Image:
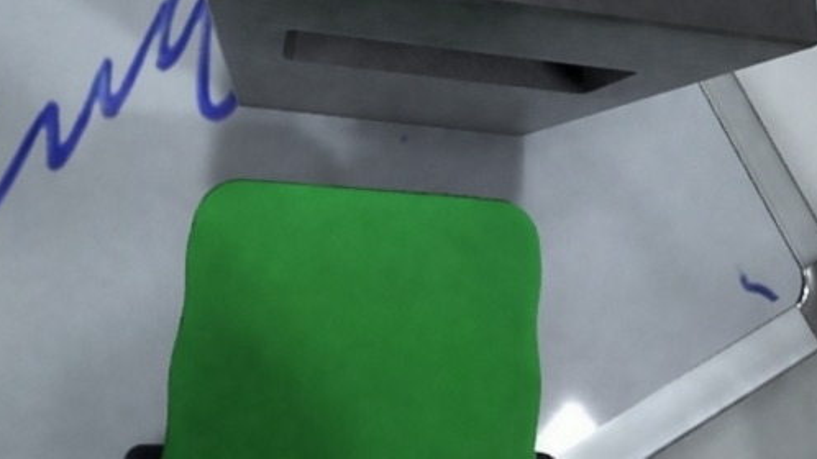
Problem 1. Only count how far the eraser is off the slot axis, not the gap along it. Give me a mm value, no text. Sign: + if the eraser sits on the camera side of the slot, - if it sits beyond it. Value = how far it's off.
-4.1
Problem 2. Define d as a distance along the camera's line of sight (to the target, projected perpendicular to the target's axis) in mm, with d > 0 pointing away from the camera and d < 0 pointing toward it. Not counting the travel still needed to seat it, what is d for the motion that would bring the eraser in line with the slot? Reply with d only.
-4.1
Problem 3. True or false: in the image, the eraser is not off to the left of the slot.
False
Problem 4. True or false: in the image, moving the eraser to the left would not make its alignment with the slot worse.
False
